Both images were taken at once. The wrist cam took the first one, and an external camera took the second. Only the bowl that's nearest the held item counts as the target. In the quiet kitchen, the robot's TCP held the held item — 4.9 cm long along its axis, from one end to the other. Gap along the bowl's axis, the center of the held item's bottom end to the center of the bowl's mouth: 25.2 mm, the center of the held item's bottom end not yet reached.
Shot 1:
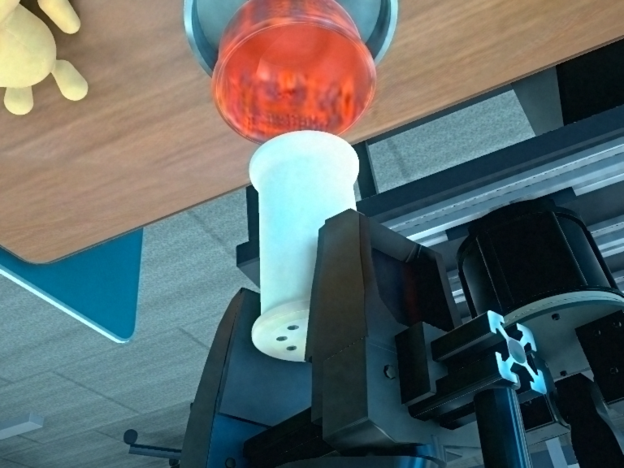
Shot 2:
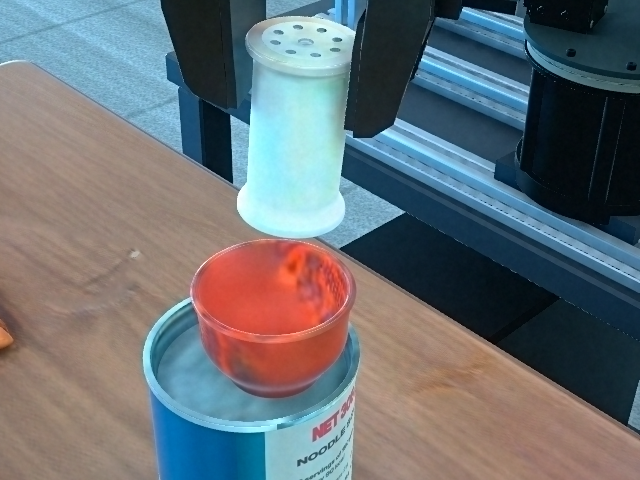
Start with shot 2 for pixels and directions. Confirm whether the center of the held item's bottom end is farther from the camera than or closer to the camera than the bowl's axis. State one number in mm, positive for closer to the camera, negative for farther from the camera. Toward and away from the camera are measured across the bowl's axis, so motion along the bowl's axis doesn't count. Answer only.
-1.6

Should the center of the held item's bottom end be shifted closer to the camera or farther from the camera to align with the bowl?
closer

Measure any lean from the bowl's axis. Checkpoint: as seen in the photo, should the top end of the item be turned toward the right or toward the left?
left

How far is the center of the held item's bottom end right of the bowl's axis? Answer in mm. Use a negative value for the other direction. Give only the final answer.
5.1

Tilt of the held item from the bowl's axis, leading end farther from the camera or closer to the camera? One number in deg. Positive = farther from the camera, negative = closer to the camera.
1

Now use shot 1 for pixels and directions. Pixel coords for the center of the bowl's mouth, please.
[295, 91]

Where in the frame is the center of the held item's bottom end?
[304, 168]

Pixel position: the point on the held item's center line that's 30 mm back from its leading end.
[311, 264]

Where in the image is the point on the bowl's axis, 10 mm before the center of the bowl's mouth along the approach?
[298, 114]

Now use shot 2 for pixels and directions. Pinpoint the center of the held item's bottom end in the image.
[291, 207]

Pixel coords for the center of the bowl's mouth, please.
[273, 285]

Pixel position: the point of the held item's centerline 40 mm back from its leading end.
[303, 73]

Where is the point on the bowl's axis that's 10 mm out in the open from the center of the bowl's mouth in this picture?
[273, 256]

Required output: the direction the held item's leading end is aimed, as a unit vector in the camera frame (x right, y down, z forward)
[-0.09, 0.81, 0.58]

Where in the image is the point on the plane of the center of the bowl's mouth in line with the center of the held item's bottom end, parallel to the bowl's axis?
[291, 281]

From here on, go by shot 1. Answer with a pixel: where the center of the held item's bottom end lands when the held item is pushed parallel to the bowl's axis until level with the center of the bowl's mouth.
[295, 106]

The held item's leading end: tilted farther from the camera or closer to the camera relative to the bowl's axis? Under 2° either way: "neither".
closer

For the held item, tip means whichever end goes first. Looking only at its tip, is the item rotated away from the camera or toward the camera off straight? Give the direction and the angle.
Toward the camera, 4°
